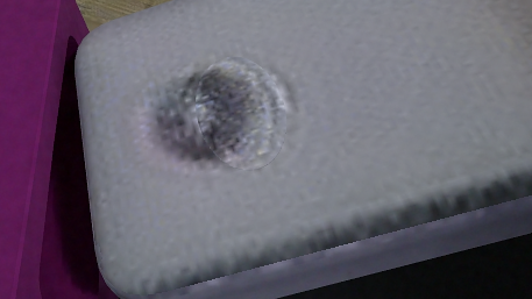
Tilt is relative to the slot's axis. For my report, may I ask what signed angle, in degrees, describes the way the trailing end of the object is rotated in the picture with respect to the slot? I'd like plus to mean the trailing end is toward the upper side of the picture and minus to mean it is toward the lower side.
+6°

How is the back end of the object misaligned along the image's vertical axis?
Tilted up

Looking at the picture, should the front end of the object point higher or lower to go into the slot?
higher
